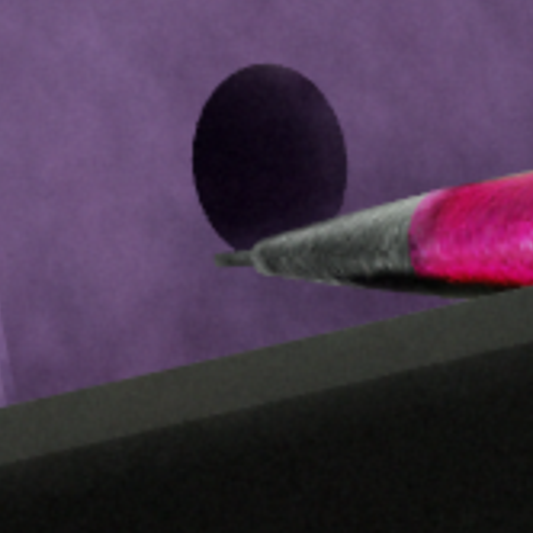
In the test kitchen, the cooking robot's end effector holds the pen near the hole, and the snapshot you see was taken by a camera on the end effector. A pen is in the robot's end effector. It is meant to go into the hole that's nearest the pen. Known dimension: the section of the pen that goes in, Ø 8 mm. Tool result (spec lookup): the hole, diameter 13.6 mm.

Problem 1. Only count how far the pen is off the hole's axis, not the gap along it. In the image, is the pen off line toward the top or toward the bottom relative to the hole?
Toward the bottom

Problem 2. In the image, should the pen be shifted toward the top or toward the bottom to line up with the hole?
Toward the top

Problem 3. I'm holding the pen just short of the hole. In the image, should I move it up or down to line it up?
up

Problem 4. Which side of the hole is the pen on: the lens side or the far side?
the lens side

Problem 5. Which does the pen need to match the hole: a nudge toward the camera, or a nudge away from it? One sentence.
It needs a nudge away from the camera.
